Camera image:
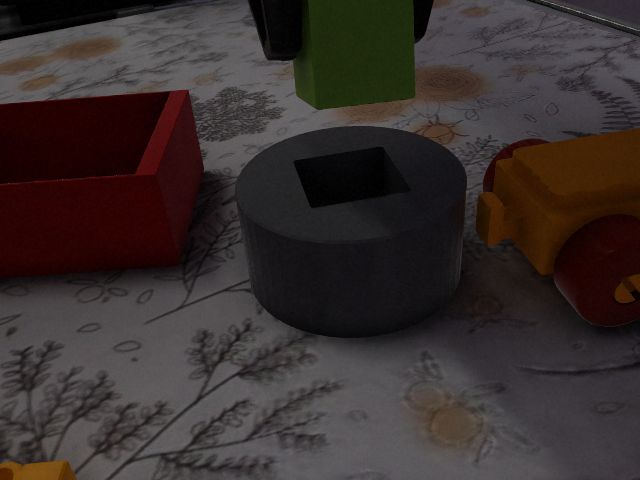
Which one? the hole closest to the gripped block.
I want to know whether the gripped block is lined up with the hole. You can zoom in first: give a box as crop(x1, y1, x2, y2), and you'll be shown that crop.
crop(210, 0, 600, 390)
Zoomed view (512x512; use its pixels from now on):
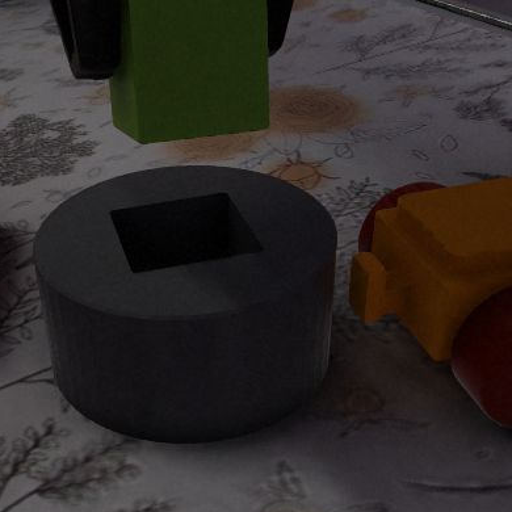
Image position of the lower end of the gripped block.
(187, 128)
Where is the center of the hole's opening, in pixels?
(182, 229)
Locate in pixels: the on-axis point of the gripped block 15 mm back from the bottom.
(182, 48)
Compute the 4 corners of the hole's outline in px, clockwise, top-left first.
(108, 210), (226, 191), (265, 250), (132, 273)
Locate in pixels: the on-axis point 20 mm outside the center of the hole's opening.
(178, 141)
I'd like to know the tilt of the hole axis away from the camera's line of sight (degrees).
60
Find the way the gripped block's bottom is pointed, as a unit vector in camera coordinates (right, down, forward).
[0.08, 0.93, 0.36]
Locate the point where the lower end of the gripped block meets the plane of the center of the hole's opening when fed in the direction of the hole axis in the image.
(192, 234)
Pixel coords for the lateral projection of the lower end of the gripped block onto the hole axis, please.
(177, 125)
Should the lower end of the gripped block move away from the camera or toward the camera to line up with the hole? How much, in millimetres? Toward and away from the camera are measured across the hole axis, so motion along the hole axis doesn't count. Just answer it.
2.0 mm away
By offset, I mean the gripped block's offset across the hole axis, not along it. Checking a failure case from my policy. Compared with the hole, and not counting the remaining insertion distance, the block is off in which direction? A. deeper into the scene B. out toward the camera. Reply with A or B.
B
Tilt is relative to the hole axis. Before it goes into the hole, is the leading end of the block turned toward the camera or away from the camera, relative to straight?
toward
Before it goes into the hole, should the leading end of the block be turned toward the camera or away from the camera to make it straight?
away
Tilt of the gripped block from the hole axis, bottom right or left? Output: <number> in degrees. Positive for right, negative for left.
1
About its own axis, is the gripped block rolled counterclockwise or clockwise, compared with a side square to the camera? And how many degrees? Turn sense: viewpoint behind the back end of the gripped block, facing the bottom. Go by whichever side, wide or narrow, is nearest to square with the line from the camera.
15° counterclockwise
